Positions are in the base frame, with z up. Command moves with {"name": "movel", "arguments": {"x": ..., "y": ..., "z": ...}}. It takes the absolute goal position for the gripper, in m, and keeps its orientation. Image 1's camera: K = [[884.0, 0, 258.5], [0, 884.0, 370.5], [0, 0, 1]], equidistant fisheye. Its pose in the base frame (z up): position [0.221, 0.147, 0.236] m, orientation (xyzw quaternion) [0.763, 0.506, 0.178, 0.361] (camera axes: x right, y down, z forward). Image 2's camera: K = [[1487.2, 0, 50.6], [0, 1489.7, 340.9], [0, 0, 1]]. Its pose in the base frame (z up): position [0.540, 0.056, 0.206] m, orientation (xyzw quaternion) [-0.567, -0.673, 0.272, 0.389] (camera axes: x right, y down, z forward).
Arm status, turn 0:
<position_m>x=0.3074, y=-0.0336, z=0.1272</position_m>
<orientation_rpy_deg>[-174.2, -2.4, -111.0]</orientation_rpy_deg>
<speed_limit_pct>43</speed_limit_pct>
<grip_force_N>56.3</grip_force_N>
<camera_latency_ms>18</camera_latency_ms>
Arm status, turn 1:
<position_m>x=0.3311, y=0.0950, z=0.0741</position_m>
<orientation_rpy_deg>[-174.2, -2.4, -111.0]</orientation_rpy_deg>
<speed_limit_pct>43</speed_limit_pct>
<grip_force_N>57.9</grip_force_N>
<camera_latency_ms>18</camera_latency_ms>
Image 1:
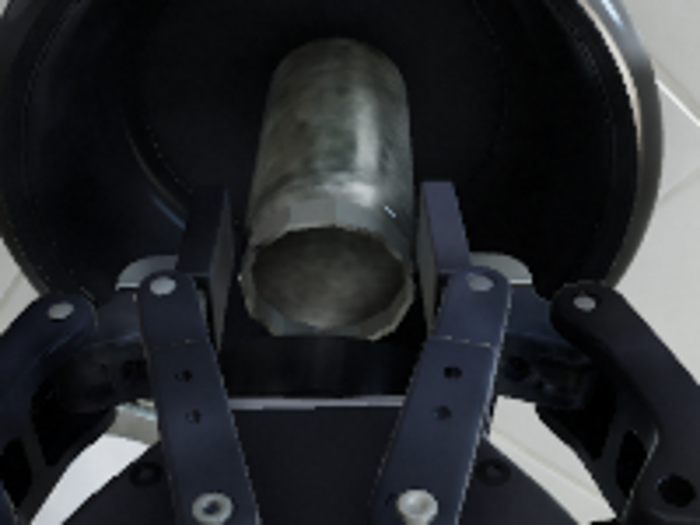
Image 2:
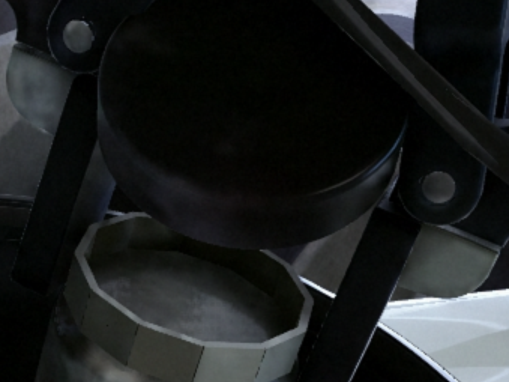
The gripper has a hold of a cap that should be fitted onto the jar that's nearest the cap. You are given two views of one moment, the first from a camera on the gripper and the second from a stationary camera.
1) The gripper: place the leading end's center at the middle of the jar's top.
{"name": "movel", "arguments": {"x": 0.3325, "y": 0.0941, "z": 0.0484}}
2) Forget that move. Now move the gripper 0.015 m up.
{"name": "movel", "arguments": {"x": 0.3311, "y": 0.0950, "z": 0.0891}}
